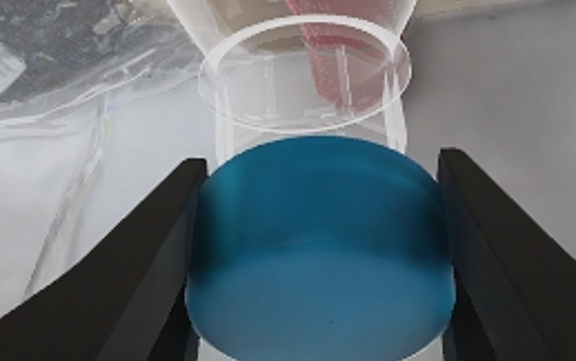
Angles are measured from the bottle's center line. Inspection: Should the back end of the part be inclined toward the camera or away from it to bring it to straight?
The back end should be inclined 12.6° away from the camera.

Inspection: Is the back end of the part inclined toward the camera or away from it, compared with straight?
The back end is inclined 12.6° toward the camera.

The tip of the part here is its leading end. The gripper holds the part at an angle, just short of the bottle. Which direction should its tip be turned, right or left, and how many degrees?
Left, 4.4 degrees

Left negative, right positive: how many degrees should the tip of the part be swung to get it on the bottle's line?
-4.4°
